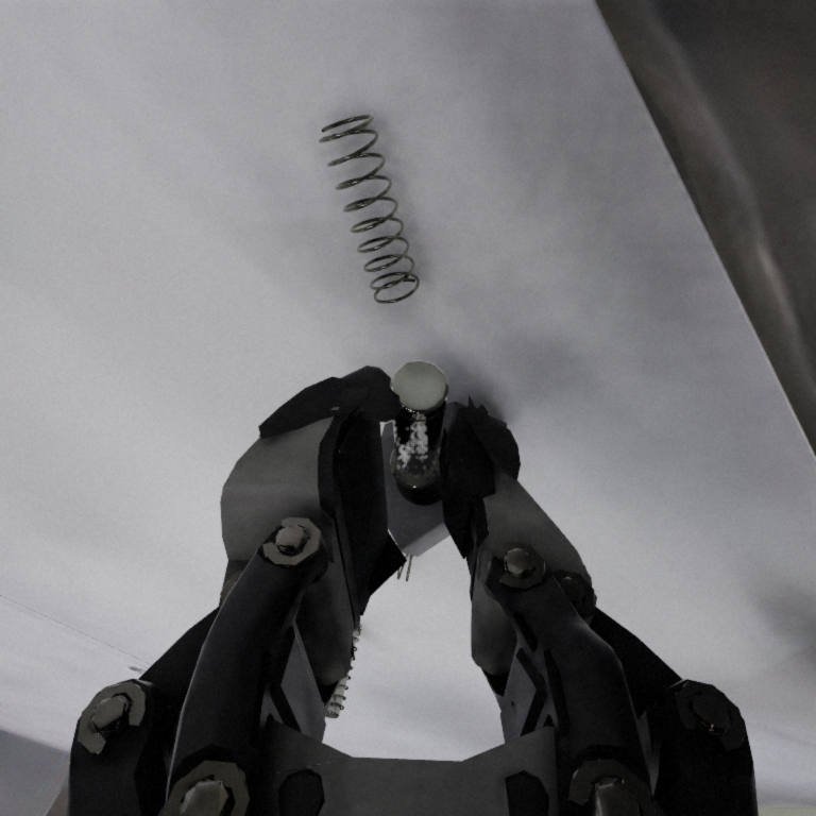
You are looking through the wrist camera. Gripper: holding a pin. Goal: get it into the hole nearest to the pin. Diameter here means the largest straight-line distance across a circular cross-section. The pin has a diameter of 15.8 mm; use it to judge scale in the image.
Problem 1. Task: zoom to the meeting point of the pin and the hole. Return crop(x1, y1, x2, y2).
crop(240, 300, 490, 550)
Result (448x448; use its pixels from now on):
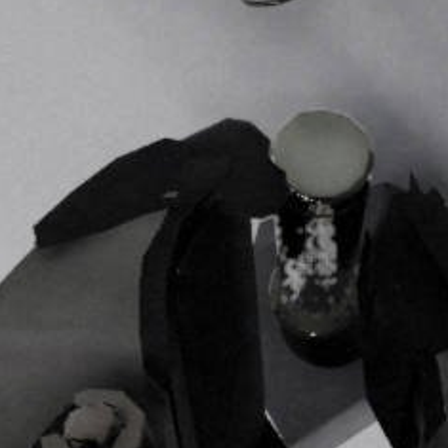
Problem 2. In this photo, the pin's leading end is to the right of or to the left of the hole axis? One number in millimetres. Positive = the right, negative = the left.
0.3
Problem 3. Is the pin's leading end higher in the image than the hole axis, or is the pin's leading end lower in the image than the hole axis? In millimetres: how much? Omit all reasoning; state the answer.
Higher, 0.2 mm
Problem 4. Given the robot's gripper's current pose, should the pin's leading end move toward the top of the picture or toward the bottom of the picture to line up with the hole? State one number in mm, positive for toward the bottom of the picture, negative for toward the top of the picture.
0.2
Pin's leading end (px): [315, 294]
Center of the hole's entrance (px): [331, 312]
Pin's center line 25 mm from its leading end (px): [317, 248]
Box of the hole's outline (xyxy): [279, 259, 386, 367]
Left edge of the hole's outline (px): [279, 316]
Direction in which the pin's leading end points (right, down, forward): [0.00, 0.38, 0.93]
